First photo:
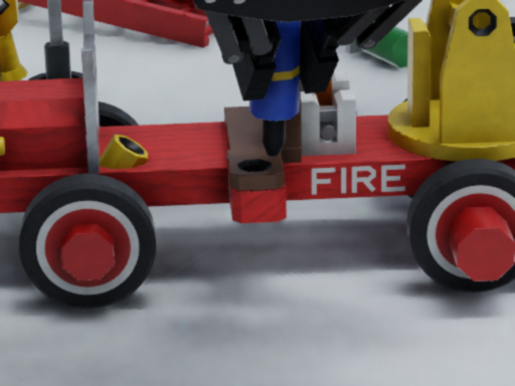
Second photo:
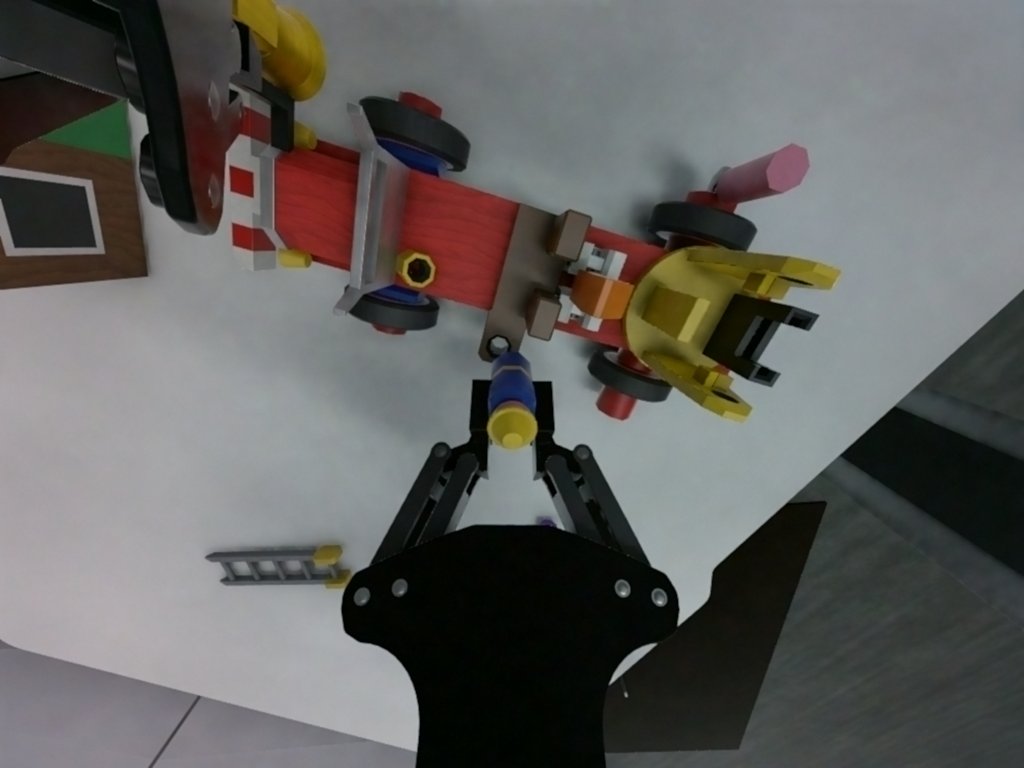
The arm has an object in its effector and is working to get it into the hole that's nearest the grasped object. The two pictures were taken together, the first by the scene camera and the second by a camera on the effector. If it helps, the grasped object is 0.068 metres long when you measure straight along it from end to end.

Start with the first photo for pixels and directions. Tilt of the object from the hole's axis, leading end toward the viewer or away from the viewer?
away
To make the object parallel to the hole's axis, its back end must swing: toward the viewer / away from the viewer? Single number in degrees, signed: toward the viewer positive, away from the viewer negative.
-3
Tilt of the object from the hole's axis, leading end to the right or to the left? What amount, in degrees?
left, 2°
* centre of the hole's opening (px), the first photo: [254, 165]
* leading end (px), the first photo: [273, 154]
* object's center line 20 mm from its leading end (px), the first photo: [274, 101]
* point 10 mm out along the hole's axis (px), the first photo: [254, 138]
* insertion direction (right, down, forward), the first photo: [0.02, 0.92, 0.38]
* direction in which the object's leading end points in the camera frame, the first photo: [-0.02, 0.90, 0.43]
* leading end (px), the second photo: [511, 355]
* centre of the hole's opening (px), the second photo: [498, 347]
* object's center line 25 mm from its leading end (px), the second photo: [511, 378]
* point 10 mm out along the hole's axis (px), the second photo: [497, 353]
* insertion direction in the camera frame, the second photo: [0.01, -0.39, 0.92]
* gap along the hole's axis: 4 mm
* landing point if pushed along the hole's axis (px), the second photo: [511, 352]
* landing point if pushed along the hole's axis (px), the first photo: [273, 165]
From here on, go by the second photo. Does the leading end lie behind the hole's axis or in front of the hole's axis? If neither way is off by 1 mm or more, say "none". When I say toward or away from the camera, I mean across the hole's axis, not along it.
behind
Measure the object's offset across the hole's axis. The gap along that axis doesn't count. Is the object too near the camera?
No
